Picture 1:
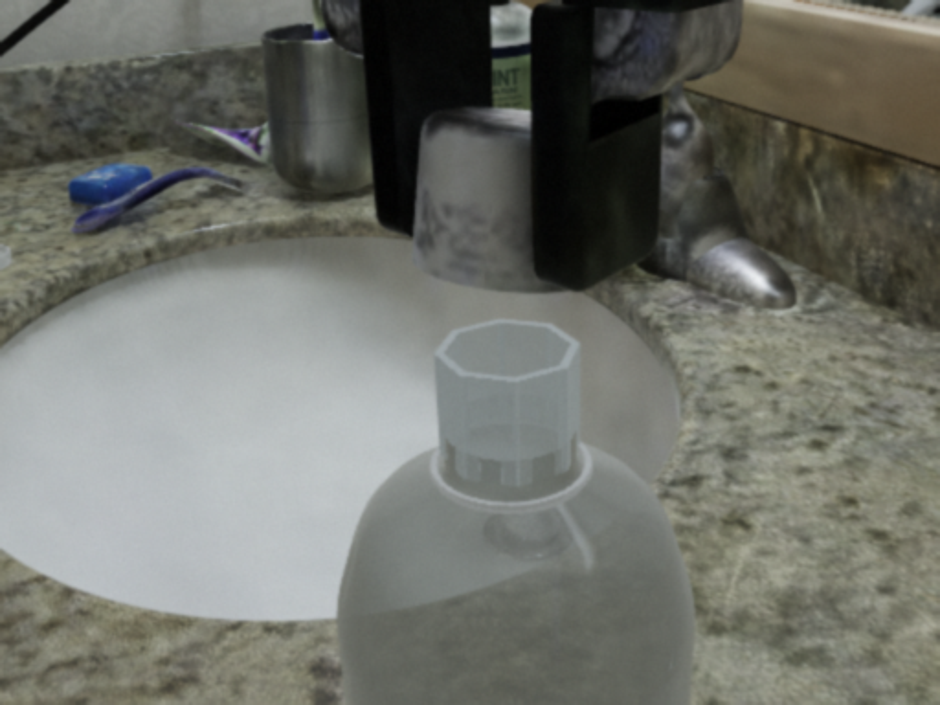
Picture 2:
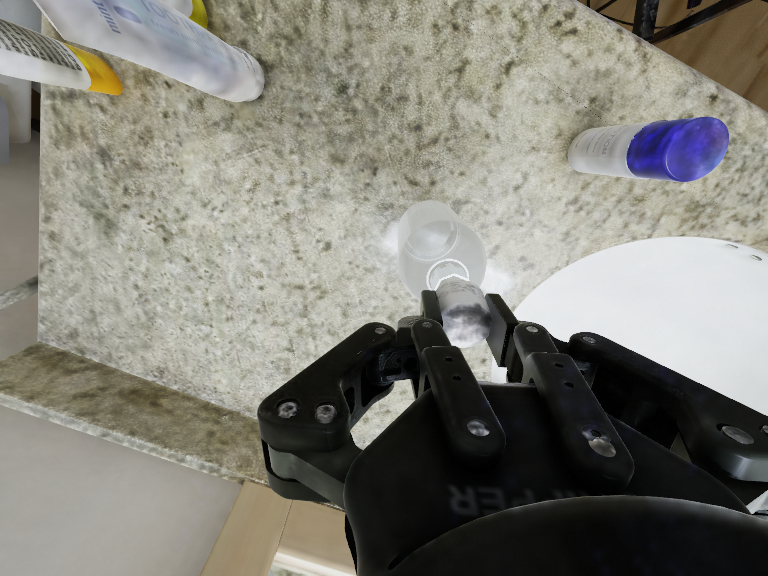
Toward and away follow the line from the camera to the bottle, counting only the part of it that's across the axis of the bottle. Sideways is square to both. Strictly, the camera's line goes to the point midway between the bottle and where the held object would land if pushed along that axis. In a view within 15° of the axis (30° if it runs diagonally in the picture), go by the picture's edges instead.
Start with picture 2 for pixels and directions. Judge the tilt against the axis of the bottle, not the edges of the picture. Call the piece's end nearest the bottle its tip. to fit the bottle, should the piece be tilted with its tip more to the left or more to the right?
left

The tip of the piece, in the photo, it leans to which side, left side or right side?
right

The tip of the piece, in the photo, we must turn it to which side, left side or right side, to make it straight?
left

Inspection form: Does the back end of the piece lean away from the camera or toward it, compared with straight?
The back end leans 8.7° away from the camera.

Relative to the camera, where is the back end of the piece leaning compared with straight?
Away from the camera
